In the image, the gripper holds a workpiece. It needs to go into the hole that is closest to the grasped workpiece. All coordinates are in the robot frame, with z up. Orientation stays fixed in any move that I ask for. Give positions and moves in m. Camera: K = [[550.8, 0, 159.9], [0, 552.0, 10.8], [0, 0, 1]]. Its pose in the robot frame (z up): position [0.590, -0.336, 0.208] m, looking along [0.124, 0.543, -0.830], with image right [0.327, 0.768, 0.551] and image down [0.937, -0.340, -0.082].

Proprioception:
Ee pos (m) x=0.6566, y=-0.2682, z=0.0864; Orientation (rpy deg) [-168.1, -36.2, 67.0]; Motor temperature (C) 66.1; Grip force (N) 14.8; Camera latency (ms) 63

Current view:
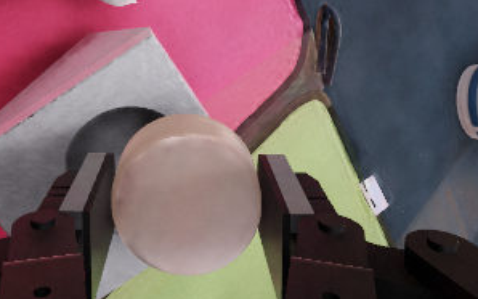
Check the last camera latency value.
63 ms

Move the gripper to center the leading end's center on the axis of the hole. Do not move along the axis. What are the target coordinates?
x=0.6537, y=-0.2818, z=0.0781

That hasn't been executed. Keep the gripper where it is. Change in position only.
x=0.0000, y=0.0000, z=0.0000
